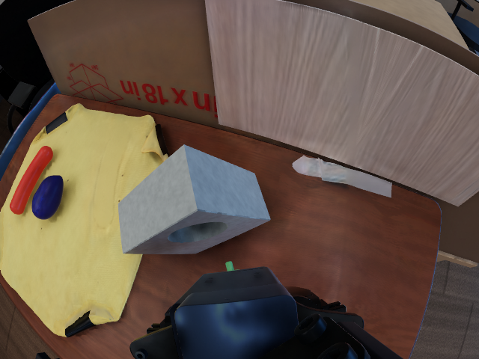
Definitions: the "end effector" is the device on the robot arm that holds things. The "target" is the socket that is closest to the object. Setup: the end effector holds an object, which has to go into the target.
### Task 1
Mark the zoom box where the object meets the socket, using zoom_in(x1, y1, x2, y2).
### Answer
zoom_in(120, 160, 310, 350)
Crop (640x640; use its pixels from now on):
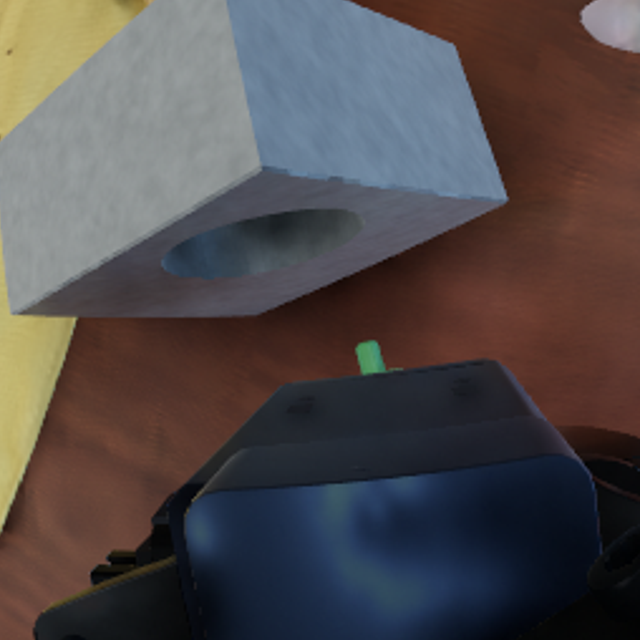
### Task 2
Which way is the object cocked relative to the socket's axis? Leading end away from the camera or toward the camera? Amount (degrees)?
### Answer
6° away
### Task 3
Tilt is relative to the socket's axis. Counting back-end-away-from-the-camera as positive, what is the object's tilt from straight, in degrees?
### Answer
-6 degrees
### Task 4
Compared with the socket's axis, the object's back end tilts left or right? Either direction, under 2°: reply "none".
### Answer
none
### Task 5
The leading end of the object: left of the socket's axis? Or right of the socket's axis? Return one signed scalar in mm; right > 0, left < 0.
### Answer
14.4
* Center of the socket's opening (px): (263, 247)
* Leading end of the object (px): (365, 342)
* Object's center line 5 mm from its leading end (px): (372, 367)
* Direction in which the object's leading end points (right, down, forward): [-0.27, -0.81, 0.52]
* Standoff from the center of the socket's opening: 22.8 mm
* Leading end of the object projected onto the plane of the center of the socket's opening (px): (335, 231)
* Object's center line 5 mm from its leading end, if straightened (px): (372, 367)
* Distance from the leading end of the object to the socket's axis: 14.4 mm
